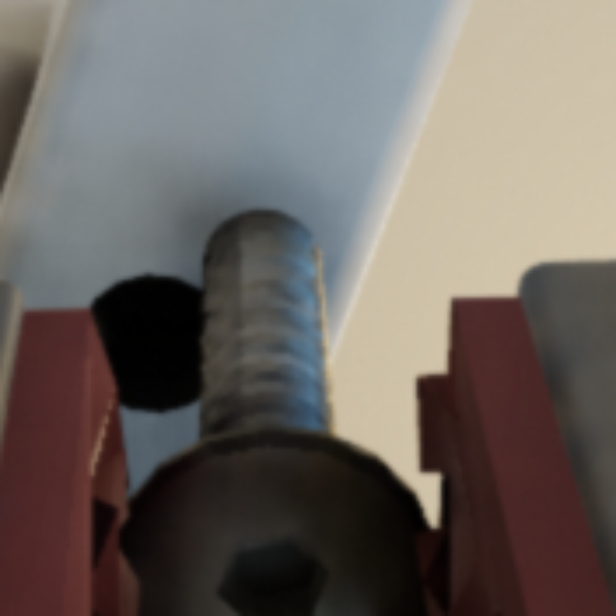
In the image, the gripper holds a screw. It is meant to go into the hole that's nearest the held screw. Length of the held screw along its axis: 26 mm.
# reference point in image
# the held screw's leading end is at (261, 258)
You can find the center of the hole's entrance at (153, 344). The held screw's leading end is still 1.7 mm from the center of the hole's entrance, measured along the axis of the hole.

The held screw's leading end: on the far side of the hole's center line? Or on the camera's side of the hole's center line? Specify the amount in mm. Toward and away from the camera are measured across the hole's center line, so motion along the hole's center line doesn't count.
camera's side, 4.7 mm
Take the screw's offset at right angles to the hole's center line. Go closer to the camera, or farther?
Farther.
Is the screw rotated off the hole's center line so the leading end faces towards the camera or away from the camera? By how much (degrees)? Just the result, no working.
away, 0.4 degrees
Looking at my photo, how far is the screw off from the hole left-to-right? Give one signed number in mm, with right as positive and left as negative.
+4.4 mm
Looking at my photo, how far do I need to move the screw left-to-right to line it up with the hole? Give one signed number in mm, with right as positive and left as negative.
-4.4 mm
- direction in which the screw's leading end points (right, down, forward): [-0.01, -0.45, 0.89]
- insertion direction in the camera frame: [-0.02, -0.46, 0.89]
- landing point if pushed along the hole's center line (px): (260, 242)
